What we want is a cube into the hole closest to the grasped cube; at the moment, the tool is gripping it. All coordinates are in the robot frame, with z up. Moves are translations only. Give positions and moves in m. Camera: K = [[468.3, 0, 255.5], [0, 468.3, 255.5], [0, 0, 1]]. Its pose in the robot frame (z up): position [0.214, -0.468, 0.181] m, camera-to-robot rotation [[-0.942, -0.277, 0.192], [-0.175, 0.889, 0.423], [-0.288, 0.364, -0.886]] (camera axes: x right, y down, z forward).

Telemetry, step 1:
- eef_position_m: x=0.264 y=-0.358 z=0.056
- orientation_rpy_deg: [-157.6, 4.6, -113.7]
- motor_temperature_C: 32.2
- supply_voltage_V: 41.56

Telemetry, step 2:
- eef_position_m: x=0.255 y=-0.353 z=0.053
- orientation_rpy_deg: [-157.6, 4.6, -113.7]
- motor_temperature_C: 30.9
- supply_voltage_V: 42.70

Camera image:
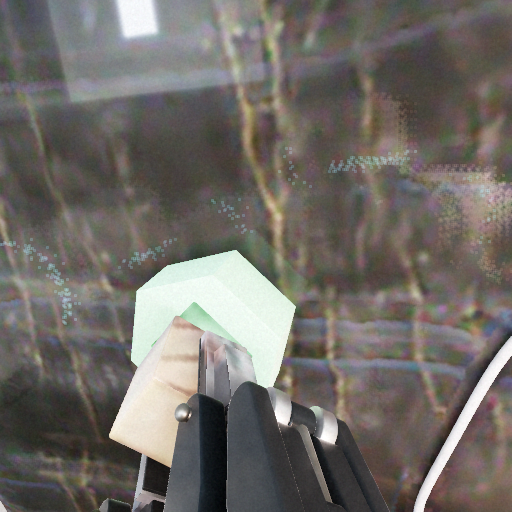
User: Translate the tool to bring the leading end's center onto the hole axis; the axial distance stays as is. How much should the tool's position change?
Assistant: x=0.003 y=0.009 z=0.000

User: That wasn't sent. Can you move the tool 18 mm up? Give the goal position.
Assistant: x=0.255 y=-0.353 z=0.071
